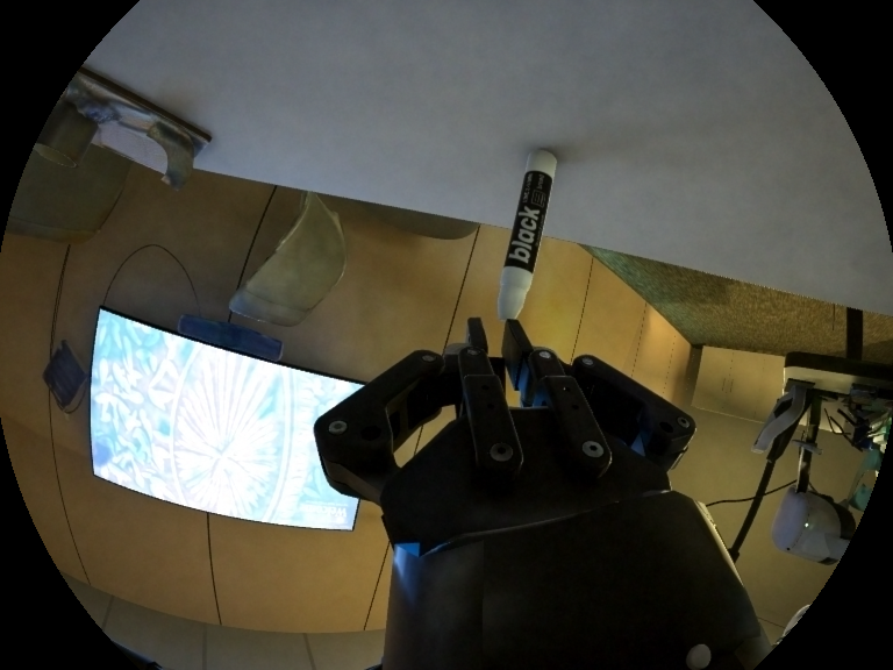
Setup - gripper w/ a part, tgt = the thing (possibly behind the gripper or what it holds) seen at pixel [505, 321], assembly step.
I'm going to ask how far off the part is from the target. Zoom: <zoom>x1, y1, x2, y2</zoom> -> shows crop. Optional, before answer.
<zoom>440, 260, 560, 380</zoom>
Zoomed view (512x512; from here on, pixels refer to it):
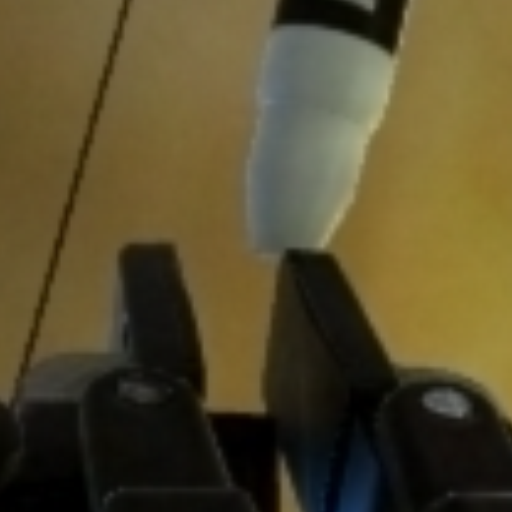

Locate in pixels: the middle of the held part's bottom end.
(218, 412)

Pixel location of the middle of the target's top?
(280, 260)

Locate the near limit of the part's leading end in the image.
(217, 413)

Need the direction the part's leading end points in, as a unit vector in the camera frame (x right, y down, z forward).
[0.06, -1.00, 0.04]

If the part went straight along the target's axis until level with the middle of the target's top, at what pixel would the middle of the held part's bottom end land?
(260, 252)

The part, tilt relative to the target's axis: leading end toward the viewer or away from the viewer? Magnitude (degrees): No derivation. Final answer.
Toward, 2.0°

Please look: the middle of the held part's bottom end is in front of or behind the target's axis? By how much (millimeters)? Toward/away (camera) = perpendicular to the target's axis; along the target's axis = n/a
Can't tell exactly from this view: probably between 10.0 mm in front and 9.0 mm behind. A closer look or another angle would help.

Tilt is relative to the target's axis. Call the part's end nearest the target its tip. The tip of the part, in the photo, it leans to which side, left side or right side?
left

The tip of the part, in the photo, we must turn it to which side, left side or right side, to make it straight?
right
